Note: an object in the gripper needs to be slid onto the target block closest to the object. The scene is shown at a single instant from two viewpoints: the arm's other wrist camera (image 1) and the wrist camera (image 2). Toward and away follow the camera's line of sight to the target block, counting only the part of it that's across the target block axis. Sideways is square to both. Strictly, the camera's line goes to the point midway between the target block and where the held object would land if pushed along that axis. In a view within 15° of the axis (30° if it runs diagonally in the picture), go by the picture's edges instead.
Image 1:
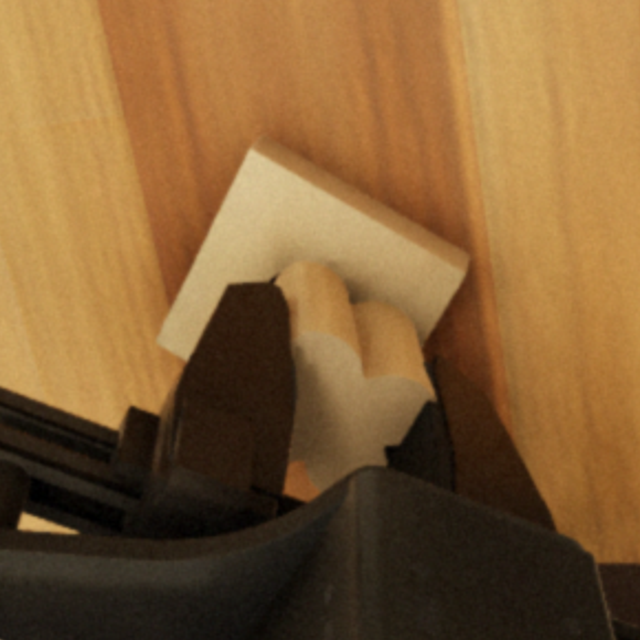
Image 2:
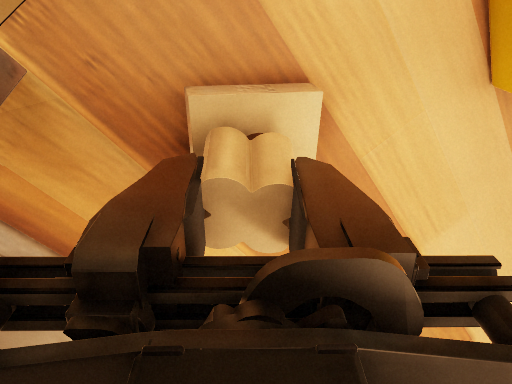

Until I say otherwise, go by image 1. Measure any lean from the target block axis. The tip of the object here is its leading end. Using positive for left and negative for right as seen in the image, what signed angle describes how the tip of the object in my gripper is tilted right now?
15°

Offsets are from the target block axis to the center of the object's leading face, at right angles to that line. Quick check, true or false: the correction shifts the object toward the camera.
True

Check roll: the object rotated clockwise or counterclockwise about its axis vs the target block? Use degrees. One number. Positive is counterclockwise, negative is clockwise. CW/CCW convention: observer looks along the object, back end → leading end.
-7

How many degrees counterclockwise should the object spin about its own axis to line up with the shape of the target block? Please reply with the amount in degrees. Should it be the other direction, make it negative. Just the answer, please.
7

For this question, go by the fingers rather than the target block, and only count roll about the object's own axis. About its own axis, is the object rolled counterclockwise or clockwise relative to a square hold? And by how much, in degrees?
Clockwise, 7 deg
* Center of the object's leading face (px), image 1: (322, 341)
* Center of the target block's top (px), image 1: (303, 311)
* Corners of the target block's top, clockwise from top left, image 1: (249, 147), (472, 270), (353, 460), (150, 348)
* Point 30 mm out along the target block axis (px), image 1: (264, 387)
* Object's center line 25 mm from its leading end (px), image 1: (333, 416)
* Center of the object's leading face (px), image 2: (246, 163)
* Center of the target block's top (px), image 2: (257, 156)
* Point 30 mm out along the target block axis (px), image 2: (288, 206)
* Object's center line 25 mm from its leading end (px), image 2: (247, 215)
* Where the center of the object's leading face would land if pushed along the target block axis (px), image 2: (242, 156)
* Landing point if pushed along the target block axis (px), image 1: (327, 329)
